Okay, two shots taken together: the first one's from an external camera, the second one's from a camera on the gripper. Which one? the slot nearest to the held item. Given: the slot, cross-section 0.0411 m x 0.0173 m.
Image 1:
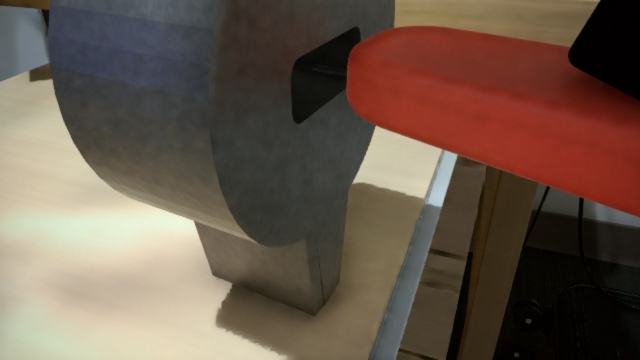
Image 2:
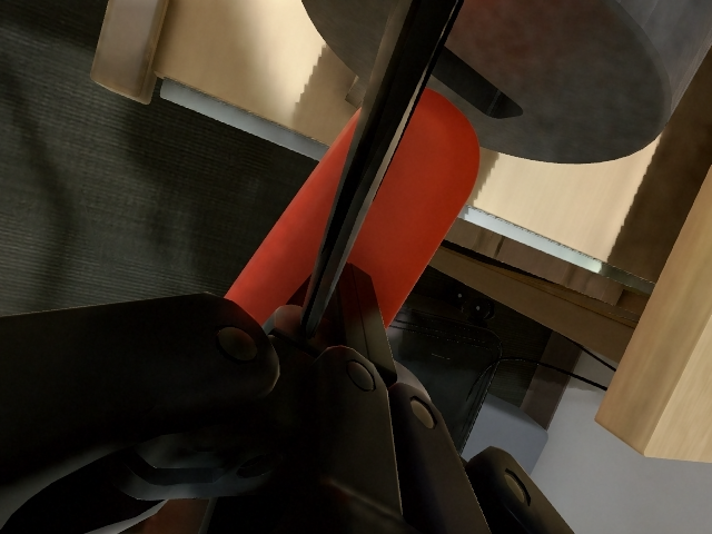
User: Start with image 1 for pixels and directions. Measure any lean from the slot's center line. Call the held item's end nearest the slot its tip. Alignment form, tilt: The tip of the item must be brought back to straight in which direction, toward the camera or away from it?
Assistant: The tip must be brought back 6° toward the camera.
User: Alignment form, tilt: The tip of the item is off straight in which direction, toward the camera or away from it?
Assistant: The tip is off straight by 6° away from the camera.
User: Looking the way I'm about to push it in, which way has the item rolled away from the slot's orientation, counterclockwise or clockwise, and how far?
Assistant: Counterclockwise, 2°.
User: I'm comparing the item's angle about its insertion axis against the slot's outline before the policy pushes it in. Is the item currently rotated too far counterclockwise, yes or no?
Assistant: Yes.
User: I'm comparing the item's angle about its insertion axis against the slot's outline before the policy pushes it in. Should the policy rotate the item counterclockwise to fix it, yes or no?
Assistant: No.
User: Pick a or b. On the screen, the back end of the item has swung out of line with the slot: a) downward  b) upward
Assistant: a
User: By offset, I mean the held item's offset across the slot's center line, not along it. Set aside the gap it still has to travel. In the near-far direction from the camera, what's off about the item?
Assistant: It's too near the camera.
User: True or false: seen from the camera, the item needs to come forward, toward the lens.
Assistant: False
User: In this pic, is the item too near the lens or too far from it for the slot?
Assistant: Too near
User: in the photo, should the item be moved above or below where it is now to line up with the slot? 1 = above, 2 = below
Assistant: 2
